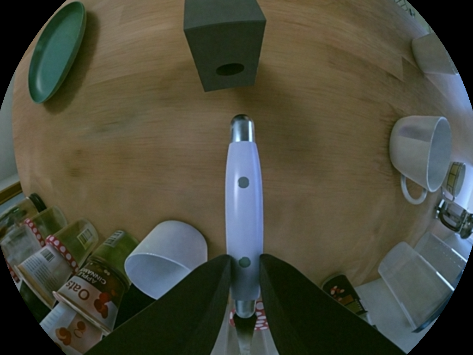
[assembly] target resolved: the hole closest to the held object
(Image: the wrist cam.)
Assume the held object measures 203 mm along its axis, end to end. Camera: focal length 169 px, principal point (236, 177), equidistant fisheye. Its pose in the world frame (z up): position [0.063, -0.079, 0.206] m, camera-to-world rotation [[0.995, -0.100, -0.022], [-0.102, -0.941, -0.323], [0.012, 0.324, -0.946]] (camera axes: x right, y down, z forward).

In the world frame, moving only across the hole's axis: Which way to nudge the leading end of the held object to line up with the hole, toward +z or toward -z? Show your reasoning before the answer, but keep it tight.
Move to the right ≈ -1.8 mm, along [1.00, 0.07, 0.04]
Move further from the camera ≈ 2.7 mm, along [0.06, -0.35, -0.94]
z: -1.8 × 0.04 + 2.7 × -0.94 = -2.6 mm
Answer: -z
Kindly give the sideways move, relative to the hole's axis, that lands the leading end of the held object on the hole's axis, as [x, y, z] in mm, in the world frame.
[-1.6, -1.1, -2.6]
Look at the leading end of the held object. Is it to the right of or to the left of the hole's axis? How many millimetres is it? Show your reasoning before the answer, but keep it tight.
Leading end at (241, 115), hole at (230, 69)
Gap along the axis ≈ 34.2 mm
Pushed straight in, it lands at (232, 66)
Its miss has a component of 2.9 px to the right
Scale that way ≈ 1.62 px/mm
Offset = 2.9 / 1.62 = 1.8 mm
Answer: right, 1.8 mm
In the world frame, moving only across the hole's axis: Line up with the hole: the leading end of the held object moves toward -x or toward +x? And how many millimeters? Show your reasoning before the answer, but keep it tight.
Move to the right ≈ -1.8 mm, along [1.00, 0.07, 0.04]
Move further from the camera ≈ 2.7 mm, along [0.06, -0.35, -0.94]
x: -1.8 × 1.0 + 2.7 × 0.06 = -1.6 mm
Answer: -x, 1.6 mm
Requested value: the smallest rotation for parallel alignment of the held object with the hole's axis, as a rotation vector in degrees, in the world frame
[11, 3, 7]
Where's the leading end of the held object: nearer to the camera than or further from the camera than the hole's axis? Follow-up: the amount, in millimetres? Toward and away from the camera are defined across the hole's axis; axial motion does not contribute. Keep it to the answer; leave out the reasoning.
nearer, 2.7 mm
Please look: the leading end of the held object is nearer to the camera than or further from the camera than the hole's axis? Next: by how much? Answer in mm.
nearer, 2.7 mm
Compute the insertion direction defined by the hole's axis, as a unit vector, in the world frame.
[-0.05, 0.94, -0.35]
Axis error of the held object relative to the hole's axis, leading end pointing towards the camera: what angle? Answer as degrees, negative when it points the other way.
-11
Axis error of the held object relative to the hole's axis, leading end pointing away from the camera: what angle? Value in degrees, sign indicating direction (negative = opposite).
11
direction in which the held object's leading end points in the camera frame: [-0.01, -0.98, 0.21]
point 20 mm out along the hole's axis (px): (234, 95)
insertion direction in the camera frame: [-0.15, -0.99, 0.03]
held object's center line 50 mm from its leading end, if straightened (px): (256, 208)
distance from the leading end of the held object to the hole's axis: 3.3 mm
